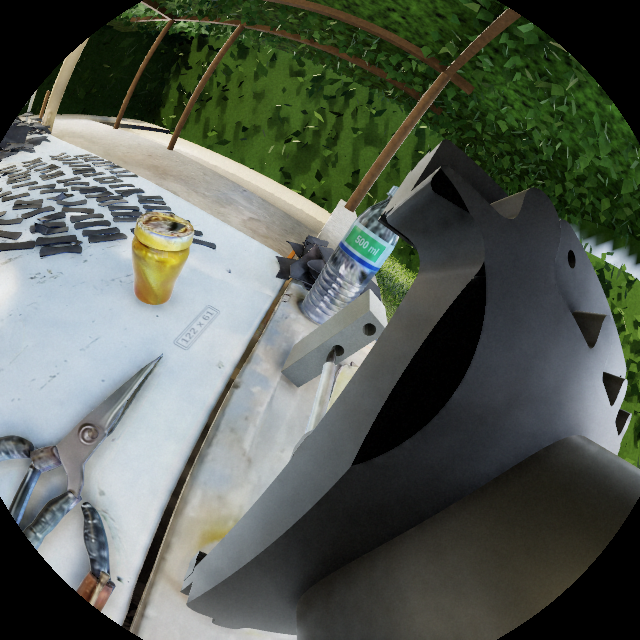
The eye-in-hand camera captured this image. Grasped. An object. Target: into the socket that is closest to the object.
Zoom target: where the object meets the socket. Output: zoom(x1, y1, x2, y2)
zoom(270, 300, 370, 400)
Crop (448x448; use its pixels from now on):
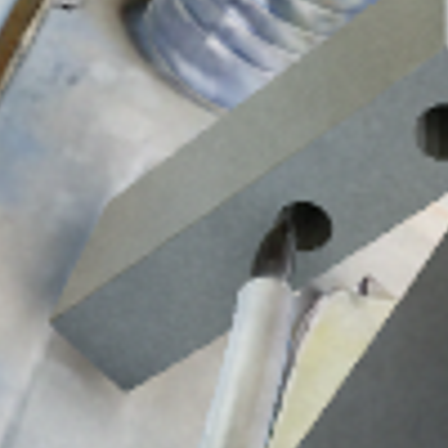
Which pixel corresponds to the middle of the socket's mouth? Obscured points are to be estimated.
(303, 227)
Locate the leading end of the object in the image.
(285, 227)
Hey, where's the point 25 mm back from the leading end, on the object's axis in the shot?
(264, 308)
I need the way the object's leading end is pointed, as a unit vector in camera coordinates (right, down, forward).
[0.18, -0.44, 0.88]
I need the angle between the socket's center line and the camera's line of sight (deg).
34
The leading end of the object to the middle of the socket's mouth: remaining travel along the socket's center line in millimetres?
2 mm
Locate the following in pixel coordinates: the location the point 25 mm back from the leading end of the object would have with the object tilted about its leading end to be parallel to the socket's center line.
(265, 310)
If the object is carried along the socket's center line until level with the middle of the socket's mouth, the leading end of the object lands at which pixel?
(286, 222)
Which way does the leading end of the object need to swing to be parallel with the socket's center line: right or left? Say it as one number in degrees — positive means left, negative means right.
0
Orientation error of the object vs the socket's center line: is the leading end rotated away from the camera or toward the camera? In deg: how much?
1 degree away
